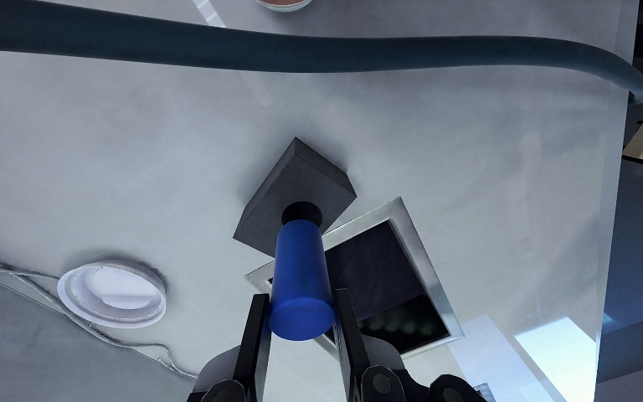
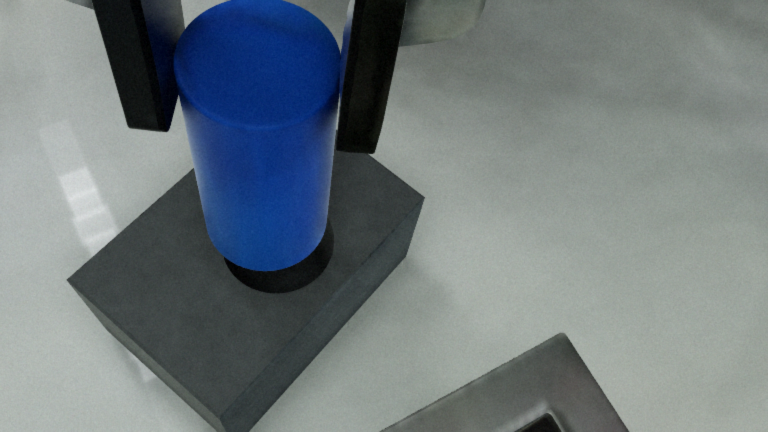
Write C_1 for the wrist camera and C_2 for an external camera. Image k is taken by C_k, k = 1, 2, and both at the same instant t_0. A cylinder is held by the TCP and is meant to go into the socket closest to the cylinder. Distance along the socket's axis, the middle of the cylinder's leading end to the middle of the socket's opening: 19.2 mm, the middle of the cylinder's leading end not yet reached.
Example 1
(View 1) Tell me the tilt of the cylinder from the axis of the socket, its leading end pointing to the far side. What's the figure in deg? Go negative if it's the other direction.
+1.9
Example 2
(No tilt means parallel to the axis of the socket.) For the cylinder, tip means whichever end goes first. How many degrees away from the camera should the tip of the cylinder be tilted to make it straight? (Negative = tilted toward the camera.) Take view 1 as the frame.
-1.9°
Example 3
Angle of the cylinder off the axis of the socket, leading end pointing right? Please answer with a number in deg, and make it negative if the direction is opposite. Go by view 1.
-1.2
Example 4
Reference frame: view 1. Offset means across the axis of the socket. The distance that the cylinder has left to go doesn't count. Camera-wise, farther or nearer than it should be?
Farther
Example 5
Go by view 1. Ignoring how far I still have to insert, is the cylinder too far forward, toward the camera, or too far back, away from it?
It's too far back.
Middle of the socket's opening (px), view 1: (302, 219)
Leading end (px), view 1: (299, 238)
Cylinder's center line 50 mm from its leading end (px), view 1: (301, 300)
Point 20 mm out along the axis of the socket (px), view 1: (302, 235)
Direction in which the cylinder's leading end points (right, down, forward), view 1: [-0.10, -0.46, 0.88]
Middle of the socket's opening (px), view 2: (278, 240)
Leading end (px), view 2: (267, 217)
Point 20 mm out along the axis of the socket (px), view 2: (275, 207)
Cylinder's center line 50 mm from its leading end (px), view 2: (261, 95)
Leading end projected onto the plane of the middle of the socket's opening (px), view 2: (270, 247)
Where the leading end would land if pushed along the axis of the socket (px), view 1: (299, 221)
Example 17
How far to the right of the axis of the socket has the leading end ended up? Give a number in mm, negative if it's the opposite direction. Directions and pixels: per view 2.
-2
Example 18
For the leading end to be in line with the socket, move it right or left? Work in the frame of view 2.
Right
